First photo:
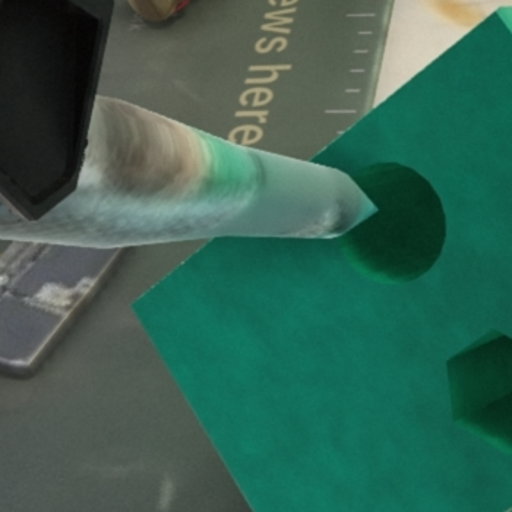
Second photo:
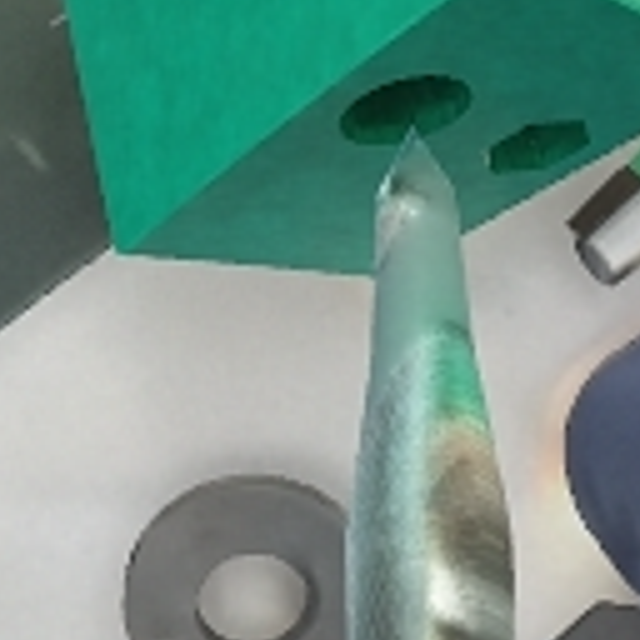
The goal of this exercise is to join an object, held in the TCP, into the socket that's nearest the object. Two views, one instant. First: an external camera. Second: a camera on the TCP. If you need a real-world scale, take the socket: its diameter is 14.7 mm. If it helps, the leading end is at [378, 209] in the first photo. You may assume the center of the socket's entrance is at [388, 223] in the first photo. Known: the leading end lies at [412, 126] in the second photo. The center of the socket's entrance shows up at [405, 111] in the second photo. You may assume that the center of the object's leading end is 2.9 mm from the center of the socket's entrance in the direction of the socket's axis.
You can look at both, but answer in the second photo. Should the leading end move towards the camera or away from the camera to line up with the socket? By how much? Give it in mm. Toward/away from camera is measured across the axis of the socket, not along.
2 mm away

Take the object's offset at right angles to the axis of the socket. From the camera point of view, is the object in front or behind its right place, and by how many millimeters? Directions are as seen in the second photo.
In front, 2 mm

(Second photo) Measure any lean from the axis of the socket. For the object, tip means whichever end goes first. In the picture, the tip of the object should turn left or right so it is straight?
left
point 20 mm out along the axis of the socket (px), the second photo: [456, 278]
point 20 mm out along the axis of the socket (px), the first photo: [307, 244]
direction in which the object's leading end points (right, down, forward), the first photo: [0.75, 0.12, 0.65]

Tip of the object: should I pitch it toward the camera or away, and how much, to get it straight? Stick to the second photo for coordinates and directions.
Toward, 10°
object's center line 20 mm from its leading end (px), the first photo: [267, 195]
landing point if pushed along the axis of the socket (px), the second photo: [405, 103]
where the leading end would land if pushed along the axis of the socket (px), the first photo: [389, 207]
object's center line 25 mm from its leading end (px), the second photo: [422, 337]
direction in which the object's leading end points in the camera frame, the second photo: [-0.01, -0.98, 0.22]
